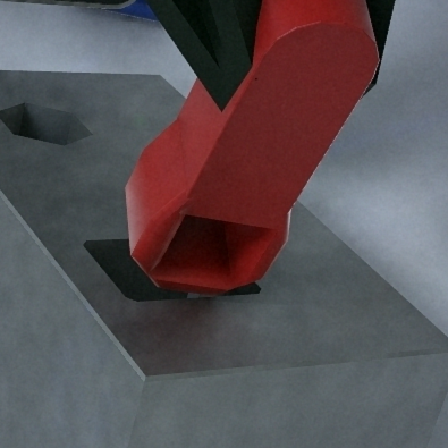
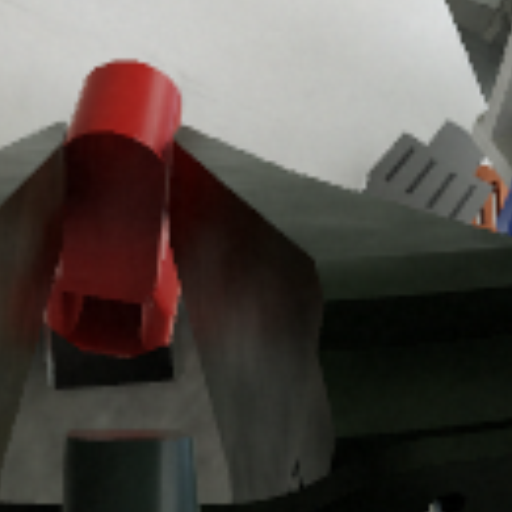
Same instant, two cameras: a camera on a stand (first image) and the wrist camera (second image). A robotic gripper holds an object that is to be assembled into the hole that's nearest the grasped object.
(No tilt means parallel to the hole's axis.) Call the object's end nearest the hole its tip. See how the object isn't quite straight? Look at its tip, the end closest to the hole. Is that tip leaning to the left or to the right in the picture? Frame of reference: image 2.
Left

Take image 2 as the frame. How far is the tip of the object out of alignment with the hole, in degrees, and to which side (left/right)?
2 degrees, left

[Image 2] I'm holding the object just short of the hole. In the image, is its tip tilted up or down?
Down

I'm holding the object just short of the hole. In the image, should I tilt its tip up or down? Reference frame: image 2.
Up

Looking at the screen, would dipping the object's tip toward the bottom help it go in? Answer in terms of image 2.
No

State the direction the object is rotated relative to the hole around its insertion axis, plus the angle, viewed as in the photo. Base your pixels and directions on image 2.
clockwise, 16°

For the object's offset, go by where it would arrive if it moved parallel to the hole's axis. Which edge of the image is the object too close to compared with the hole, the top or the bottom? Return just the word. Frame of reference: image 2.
top

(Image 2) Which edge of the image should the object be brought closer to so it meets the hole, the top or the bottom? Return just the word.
bottom

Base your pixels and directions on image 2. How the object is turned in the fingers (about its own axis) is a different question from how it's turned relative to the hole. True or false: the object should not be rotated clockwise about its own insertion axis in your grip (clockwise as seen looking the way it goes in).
True

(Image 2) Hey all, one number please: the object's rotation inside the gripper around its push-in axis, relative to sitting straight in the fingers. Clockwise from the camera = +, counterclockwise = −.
11°

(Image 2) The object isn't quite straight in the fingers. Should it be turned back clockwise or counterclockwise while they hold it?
It should be turned back counterclockwise, 11 degrees.
